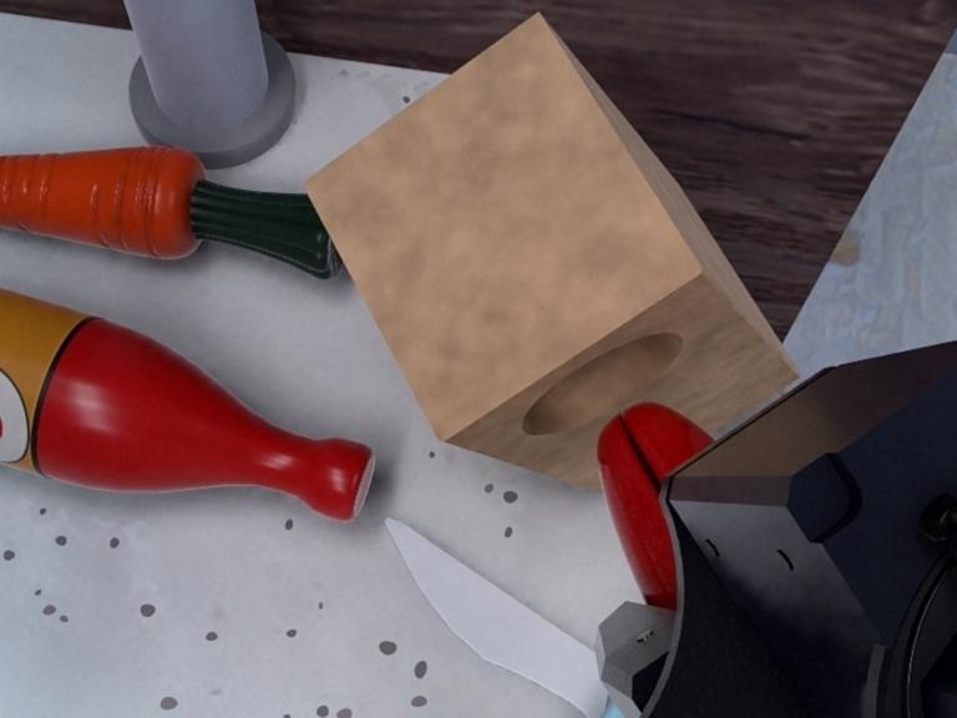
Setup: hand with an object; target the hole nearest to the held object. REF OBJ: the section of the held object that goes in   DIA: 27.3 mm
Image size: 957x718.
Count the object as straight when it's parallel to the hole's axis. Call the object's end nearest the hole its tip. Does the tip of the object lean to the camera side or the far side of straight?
It leans to the camera side, by 11°.

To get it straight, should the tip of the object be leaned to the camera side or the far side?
Lean it 11° to the far side.

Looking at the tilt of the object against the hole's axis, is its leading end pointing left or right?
Left

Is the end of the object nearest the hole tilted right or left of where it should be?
left

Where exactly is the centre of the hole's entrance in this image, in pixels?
(602, 385)

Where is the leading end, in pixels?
(620, 411)

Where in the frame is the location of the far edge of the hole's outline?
(615, 406)

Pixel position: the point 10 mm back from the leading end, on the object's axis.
(654, 462)

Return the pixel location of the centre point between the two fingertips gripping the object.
(738, 614)

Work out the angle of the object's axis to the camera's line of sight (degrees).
86°

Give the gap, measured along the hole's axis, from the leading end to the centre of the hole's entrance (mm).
5.5 mm
